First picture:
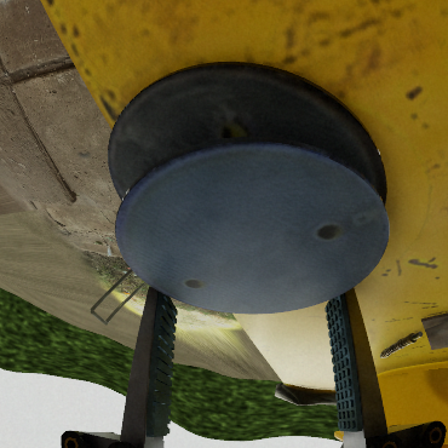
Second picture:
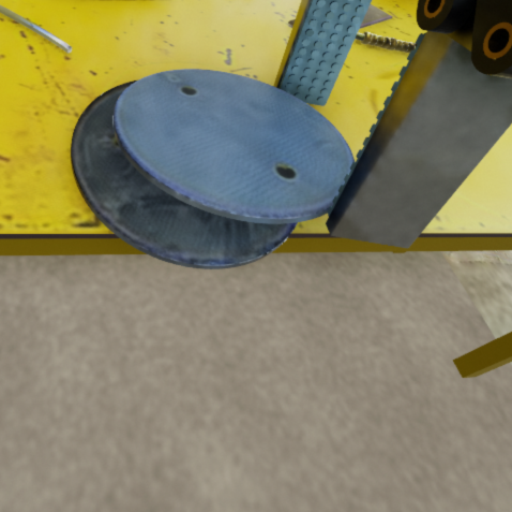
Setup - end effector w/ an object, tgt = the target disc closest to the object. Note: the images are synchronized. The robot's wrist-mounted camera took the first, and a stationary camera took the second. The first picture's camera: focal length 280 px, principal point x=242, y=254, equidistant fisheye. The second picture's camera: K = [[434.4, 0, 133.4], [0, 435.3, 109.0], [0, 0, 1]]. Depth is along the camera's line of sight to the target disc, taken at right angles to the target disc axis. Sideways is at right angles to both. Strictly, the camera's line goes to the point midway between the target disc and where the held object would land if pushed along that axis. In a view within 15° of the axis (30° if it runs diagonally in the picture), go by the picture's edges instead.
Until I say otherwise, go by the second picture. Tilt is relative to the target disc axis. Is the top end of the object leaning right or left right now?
Left

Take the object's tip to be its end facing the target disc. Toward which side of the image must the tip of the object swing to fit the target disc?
Left

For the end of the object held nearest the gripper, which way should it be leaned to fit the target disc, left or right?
right

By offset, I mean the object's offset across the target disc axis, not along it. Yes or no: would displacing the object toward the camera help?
Yes

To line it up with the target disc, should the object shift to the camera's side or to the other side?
the camera's side

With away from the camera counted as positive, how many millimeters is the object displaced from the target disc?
10 mm

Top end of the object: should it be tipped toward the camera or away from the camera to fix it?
toward

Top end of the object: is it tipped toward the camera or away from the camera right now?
away

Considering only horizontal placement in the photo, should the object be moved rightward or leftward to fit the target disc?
It should be moved leftward.

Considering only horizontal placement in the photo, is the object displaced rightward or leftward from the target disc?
It's displaced rightward.

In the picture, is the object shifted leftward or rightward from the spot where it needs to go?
It's shifted rightward.
